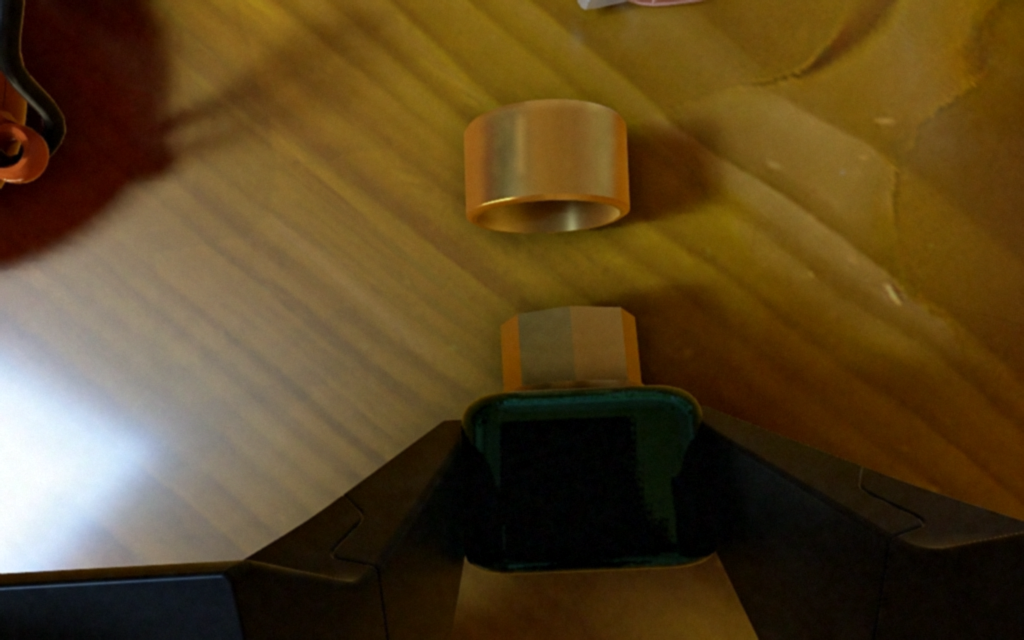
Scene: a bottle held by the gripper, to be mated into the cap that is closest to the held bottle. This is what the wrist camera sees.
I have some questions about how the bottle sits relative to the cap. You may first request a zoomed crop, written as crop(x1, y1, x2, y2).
crop(350, 110, 850, 610)
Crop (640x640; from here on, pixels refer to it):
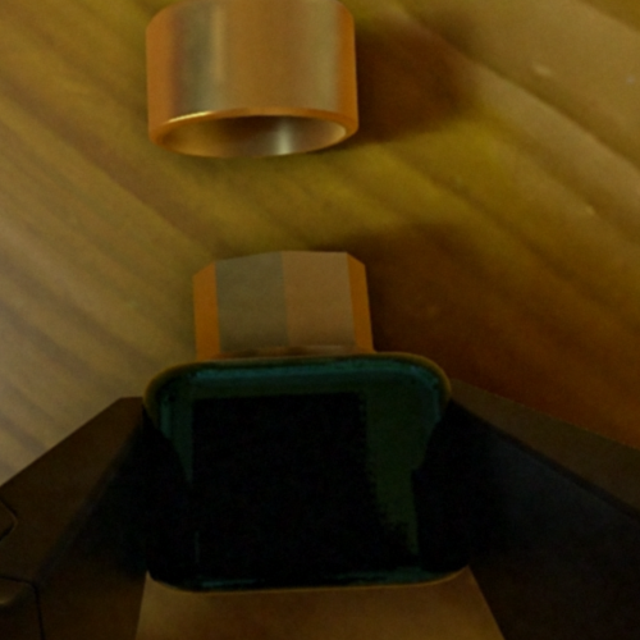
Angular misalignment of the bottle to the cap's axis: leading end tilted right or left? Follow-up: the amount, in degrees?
Left, 1 deg
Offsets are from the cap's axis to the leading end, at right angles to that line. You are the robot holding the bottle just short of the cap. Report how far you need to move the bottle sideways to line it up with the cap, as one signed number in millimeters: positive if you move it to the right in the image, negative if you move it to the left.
-3.0 mm
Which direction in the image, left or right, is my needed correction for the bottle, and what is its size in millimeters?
Left, 3.0 mm
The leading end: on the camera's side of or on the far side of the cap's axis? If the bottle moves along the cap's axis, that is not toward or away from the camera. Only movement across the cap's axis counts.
Far side
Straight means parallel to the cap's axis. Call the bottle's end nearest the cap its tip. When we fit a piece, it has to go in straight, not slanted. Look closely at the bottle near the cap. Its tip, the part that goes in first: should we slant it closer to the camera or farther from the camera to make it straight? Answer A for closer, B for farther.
A
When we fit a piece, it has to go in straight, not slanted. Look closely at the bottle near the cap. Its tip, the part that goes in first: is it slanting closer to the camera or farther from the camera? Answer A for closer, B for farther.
B
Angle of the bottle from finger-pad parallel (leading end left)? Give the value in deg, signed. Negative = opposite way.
-1
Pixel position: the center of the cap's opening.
[252, 138]
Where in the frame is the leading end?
[278, 268]
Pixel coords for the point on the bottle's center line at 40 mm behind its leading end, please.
[296, 552]
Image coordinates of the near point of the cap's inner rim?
[250, 115]
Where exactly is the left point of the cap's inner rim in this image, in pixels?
[161, 143]
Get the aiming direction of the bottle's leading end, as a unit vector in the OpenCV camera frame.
[-0.04, -0.97, 0.24]
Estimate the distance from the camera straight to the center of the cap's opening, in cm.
11.3 cm
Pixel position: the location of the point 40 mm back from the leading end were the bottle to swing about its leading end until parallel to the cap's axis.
[288, 540]
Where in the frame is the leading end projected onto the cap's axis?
[257, 268]
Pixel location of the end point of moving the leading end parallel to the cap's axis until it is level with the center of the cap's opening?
[273, 141]
